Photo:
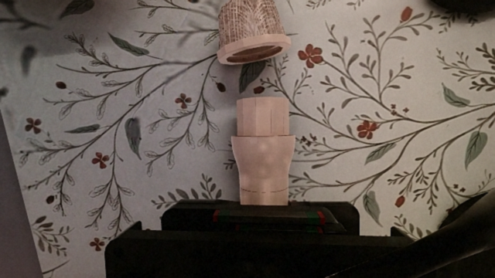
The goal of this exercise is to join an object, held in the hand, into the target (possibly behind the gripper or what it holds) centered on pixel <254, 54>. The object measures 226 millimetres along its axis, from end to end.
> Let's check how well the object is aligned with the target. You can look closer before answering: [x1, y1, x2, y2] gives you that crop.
[110, 0, 370, 260]
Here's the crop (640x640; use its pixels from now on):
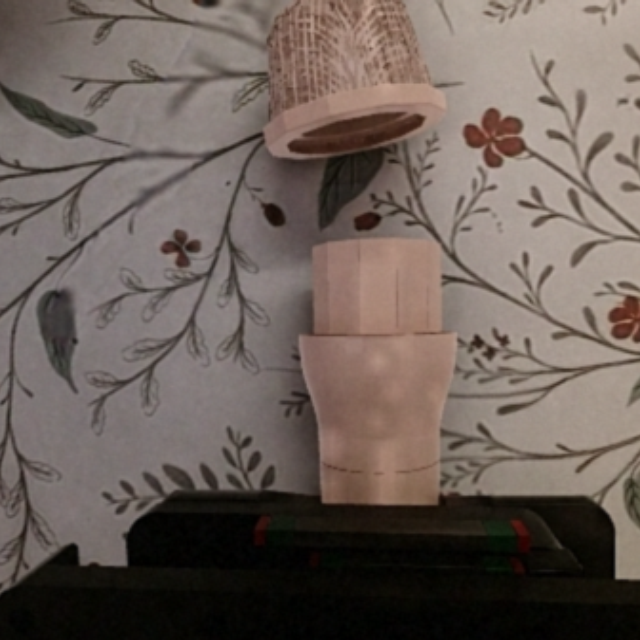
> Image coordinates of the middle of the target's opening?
(355, 135)
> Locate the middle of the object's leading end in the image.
(375, 247)
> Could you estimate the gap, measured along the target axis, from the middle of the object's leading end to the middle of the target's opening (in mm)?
31.9
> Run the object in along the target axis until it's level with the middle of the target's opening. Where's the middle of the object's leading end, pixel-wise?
(356, 134)
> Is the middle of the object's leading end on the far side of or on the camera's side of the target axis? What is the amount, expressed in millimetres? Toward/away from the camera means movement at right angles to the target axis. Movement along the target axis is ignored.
Unclear from this view: probably between 3.0 mm to the camera's side and 8.0 mm to the far side. A closer look or another angle would help.
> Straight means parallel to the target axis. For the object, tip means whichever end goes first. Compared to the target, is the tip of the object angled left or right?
Right.
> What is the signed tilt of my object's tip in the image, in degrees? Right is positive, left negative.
9.0°
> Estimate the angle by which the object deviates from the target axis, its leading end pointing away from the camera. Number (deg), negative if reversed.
6.8
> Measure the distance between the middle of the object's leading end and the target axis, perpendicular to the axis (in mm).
0.8
